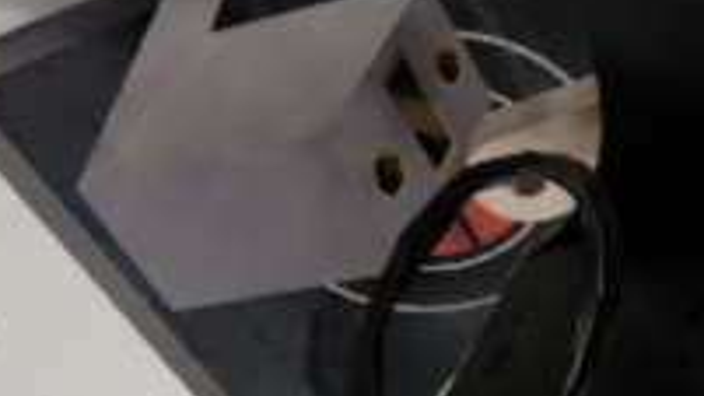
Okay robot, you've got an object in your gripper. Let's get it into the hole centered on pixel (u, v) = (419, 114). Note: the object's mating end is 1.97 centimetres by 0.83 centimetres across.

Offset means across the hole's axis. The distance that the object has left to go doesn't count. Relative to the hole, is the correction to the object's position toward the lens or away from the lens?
Away from the lens

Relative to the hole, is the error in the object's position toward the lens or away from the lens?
Toward the lens

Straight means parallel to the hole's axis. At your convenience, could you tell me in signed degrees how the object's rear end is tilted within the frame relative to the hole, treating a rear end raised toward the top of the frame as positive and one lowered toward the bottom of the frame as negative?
+9°

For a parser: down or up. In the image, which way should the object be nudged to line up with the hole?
up

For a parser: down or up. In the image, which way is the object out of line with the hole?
down
